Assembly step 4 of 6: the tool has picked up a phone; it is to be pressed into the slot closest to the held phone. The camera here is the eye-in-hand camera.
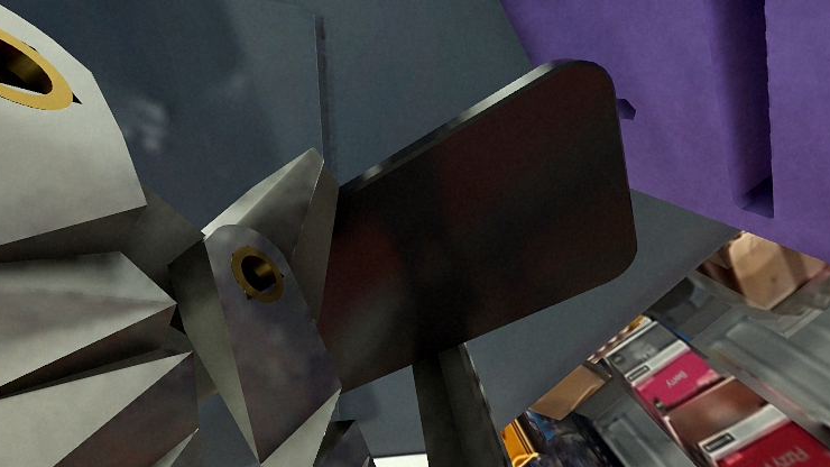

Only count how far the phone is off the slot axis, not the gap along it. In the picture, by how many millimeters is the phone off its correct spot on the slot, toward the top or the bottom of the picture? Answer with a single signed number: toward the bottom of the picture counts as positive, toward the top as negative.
-10 mm
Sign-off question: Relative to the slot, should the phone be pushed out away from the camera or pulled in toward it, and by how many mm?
Out away from the camera, 3 mm
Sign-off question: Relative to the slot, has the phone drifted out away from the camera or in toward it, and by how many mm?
In toward the camera, 3 mm
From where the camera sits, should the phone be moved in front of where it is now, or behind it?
behind
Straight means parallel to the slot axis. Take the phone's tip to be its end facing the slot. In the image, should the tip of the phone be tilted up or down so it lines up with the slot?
up
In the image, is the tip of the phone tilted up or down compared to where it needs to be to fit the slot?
down
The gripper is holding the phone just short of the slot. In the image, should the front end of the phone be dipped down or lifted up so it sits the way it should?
up
